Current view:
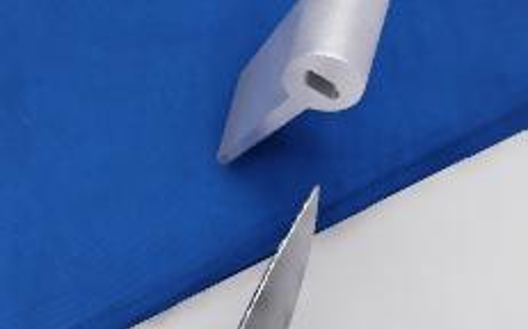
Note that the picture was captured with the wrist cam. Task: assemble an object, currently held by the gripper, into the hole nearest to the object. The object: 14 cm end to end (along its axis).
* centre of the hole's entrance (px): (321, 85)
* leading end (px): (317, 186)
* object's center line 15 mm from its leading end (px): (289, 258)
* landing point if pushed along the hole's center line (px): (350, 70)
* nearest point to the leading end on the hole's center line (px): (291, 192)
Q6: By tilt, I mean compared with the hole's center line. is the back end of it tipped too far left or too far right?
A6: left
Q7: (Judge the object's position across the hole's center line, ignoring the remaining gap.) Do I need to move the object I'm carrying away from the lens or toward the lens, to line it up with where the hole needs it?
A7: I need to move it away from the lens.
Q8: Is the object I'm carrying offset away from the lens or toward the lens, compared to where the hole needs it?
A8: It's offset toward the lens.
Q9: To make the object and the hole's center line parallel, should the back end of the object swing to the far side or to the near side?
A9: near side
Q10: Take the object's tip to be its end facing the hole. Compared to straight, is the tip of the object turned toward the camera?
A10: Yes
